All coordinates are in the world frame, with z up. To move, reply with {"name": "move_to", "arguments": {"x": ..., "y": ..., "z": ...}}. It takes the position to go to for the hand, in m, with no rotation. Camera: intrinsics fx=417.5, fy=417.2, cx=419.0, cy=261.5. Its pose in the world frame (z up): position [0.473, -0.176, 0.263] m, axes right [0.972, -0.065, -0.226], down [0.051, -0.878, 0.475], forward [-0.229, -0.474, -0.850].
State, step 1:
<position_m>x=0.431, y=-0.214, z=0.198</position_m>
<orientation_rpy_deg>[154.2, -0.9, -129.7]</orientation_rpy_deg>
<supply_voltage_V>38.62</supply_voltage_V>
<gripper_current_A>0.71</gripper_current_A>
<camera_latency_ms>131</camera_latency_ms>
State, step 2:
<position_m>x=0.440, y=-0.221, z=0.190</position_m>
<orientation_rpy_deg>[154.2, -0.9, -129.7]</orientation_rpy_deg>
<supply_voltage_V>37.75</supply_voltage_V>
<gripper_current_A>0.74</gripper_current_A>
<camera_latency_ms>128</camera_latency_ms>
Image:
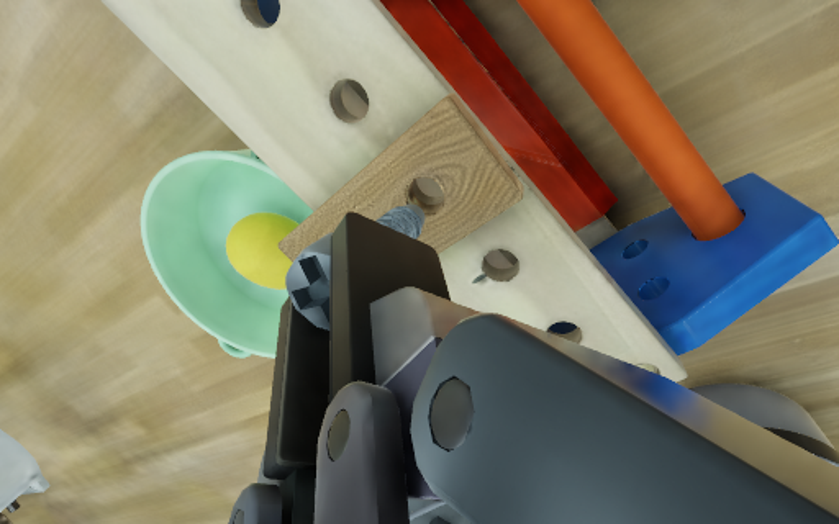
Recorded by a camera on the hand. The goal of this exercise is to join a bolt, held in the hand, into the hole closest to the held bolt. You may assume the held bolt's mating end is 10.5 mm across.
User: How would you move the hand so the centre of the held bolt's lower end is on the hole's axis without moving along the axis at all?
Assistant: {"name": "move_to", "arguments": {"x": 0.440, "y": -0.221, "z": 0.190}}
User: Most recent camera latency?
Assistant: 128 ms
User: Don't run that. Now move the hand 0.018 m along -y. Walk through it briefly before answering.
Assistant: Now at x=0.440, y=-0.221, z=0.190
Move by x=0.000, y=-0.018, z=0.000
x: 0.440 + 0.000 = 0.440
y: -0.221 - 0.018 = -0.239
z: 0.190 + 0.000 = 0.190
So: {"name": "move_to", "arguments": {"x": 0.440, "y": -0.239, "z": 0.190}}
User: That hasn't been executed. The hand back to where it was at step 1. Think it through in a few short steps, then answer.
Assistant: Now at x=0.440, y=-0.221, z=0.190
Move by x=-0.009, y=0.007, z=0.008
x: 0.440 - 0.009 = 0.431
y: -0.221 + 0.007 = -0.214
z: 0.190 + 0.008 = 0.198
So: {"name": "move_to", "arguments": {"x": 0.431, "y": -0.214, "z": 0.198}}
